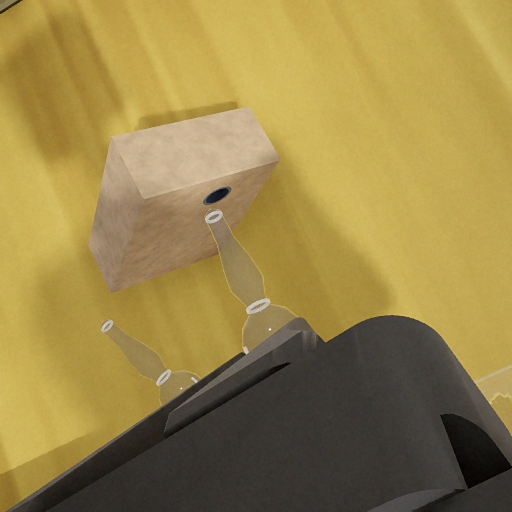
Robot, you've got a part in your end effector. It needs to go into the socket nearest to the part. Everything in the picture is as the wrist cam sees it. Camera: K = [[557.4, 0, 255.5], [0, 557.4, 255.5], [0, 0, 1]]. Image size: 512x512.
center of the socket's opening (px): [217, 195]
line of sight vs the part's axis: 61 degrees

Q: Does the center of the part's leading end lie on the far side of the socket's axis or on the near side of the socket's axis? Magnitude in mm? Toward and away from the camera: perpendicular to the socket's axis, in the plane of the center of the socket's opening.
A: far side, 3 mm

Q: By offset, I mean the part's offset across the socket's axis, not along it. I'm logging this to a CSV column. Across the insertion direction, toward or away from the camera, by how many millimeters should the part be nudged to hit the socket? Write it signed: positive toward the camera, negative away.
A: 3

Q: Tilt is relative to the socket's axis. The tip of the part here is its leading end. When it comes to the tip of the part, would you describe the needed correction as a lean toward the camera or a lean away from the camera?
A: Toward

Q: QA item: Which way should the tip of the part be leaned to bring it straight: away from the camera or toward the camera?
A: The tip should be leaned 8° toward the camera.
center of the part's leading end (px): [209, 208]
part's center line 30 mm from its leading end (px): [255, 299]
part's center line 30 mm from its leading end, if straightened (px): [260, 301]
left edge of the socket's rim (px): [205, 202]

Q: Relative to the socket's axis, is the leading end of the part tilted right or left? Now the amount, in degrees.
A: right, 2 degrees
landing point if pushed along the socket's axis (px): [207, 205]
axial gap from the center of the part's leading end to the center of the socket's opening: 1 mm
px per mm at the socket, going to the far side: 1.3
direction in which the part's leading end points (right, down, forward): [-0.43, -0.82, 0.38]
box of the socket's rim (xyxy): [205, 188, 228, 203]
